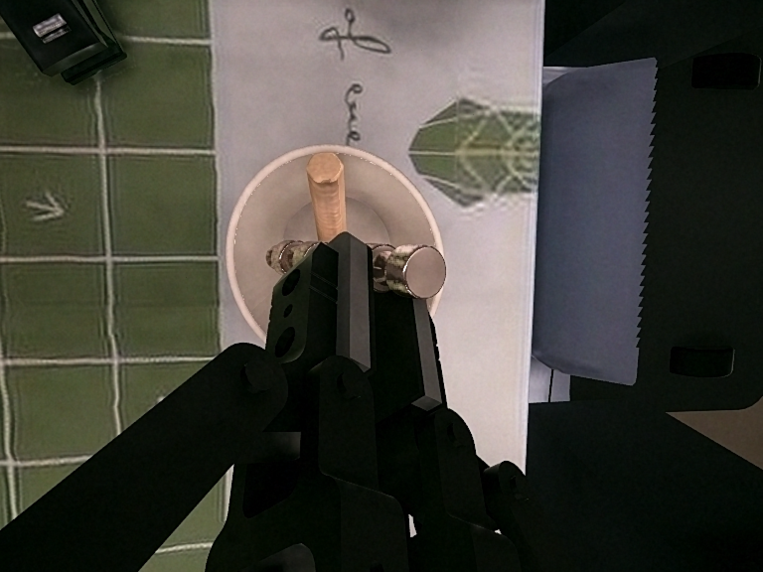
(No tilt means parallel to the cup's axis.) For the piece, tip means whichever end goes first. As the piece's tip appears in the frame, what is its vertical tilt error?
Tip tilted down
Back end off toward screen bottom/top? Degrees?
Toward screen top, 1.6°
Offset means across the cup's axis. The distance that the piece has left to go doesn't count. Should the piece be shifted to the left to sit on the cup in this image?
No
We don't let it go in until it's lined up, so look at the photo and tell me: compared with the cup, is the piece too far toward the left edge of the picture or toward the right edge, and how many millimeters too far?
Toward the left edge, 19.2 mm
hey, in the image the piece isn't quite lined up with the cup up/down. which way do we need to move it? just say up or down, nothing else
down
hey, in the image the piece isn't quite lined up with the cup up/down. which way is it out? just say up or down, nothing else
up
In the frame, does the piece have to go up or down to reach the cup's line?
It has to go down in the frame.
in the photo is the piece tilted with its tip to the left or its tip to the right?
left
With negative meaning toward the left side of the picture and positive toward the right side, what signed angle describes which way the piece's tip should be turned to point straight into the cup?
+27.6°
